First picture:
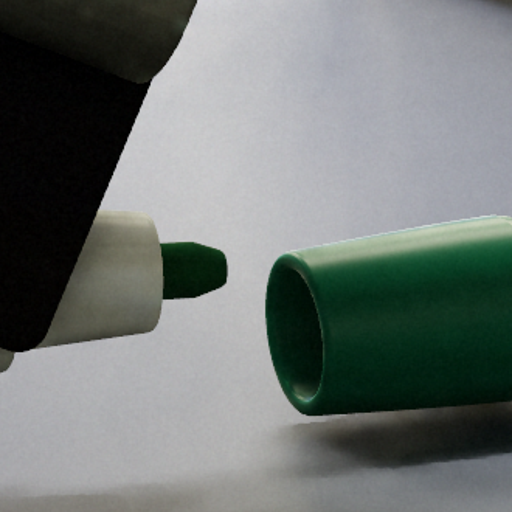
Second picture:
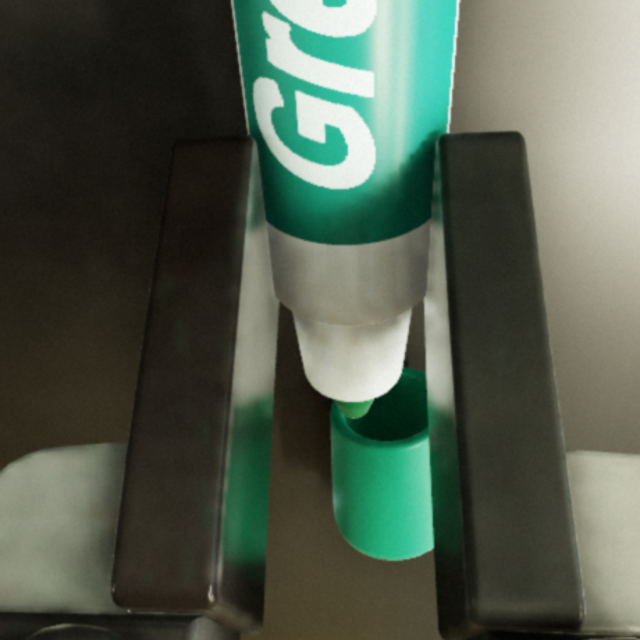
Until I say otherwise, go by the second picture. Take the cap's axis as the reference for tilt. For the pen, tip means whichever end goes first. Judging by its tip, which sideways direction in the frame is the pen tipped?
Left
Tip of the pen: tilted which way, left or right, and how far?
5° to the left
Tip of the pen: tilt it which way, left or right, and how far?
5° to the right
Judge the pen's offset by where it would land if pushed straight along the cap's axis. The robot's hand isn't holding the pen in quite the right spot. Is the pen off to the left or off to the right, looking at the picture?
It's off to the left.
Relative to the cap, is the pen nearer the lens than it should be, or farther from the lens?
Nearer
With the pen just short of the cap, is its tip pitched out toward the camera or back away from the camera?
Back away from the camera
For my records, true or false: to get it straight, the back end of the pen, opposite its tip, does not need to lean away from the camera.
False
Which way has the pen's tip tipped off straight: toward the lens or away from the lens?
Away from the lens, by 4°.
